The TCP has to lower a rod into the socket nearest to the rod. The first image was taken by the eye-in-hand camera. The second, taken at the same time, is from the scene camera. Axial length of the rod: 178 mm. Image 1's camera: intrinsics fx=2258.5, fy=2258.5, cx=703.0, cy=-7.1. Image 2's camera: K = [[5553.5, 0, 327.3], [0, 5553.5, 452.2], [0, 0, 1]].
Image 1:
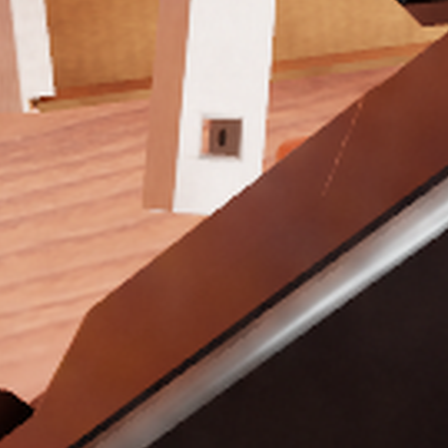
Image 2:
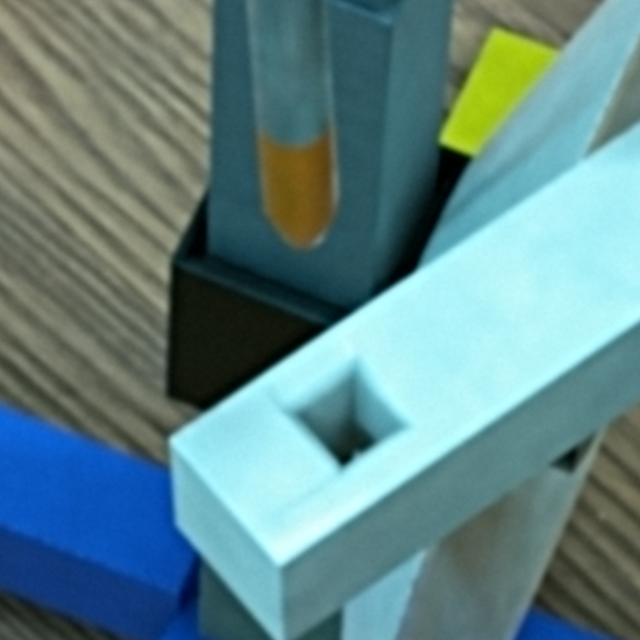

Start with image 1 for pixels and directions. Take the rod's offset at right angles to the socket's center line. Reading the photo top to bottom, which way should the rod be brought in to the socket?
Toward the top
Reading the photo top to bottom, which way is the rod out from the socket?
Toward the bottom
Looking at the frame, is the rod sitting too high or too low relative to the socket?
Too low
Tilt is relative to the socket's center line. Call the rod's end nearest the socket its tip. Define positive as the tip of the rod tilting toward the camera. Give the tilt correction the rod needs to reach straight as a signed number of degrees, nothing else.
7
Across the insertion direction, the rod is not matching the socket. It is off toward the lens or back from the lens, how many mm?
Toward the lens, 2.0 mm.
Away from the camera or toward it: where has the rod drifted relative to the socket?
Toward it
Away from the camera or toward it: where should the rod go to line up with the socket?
Away from it
